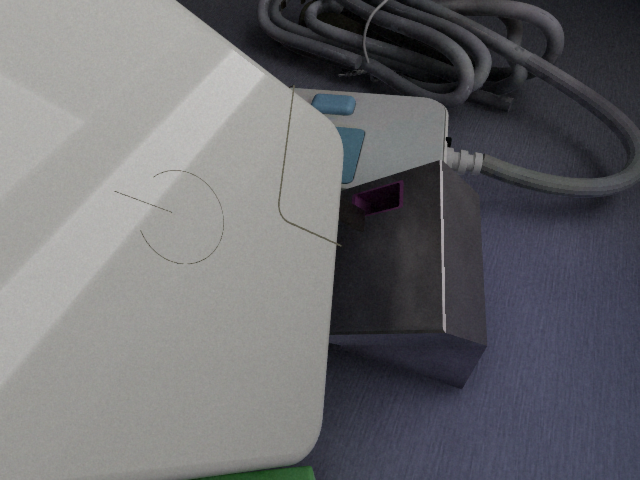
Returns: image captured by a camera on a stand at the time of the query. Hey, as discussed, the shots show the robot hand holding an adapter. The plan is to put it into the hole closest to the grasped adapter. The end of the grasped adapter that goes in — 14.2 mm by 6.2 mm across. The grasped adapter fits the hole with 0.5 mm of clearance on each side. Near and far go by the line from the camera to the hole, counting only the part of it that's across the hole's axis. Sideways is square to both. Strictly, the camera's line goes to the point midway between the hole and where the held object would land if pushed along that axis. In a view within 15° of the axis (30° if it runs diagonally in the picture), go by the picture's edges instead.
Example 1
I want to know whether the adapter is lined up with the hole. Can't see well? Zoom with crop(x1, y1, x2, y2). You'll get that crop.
crop(150, 120, 460, 430)
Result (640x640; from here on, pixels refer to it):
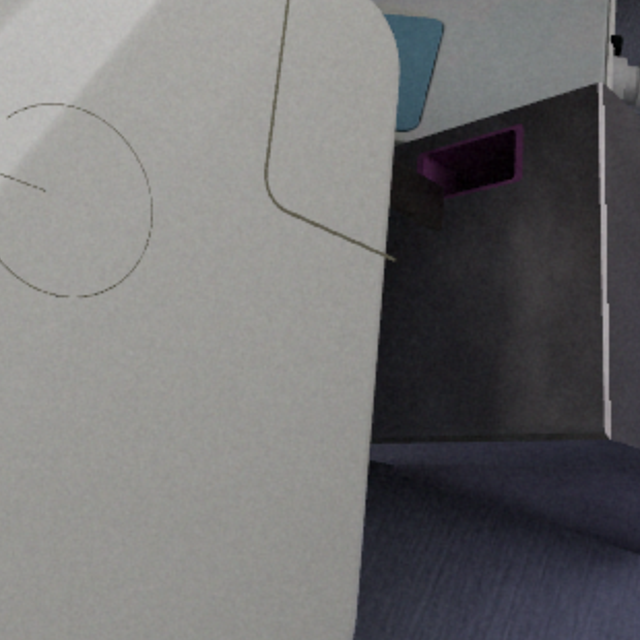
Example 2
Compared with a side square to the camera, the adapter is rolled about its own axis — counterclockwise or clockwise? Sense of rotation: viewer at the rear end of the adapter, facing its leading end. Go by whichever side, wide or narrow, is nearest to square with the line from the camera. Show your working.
Across its leading end, its midline runs from x=400, y=240 to x=403, y=197
Square to the camera, that would run from x=391, y=238 to x=412, y=197
So it's rolled about 30° counterclockwise
=> Counterclockwise
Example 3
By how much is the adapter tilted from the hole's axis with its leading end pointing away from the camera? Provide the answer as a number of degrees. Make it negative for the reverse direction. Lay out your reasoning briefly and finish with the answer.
If it were straight, the adapter would be seen about 44° from end-on
It's seen about 44° from end-on
Its rear end leans 44 - 44 = 0°
=> 0
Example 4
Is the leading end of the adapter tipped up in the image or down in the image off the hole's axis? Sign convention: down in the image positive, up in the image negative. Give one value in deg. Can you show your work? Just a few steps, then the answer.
Leading end at x=402, y=218
50 mm back along its center line: x=73, y=50
If it were straight, that would be at x=70, y=47
The difference has a component of 1.4 px down in the image
At about 10.67 px/mm, that's 1.4 / 10.67 = 0.1 mm
Its rear end leans asin(0.1 / 50) = 0° that way
=> 0
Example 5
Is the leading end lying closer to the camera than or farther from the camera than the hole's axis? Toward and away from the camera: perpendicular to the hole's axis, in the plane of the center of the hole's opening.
Farther
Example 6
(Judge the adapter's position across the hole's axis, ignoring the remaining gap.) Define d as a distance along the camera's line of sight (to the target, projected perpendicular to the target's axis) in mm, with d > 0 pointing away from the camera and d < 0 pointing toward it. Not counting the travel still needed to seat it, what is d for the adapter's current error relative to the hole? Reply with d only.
1.0
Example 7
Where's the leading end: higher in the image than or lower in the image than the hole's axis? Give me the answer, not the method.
Lower
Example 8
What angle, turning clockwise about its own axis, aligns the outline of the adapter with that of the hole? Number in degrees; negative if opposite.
-1
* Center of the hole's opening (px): x=466, y=166
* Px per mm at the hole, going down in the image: 7.4
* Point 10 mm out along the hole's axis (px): x=422, y=138
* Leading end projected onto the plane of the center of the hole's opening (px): x=423, y=229
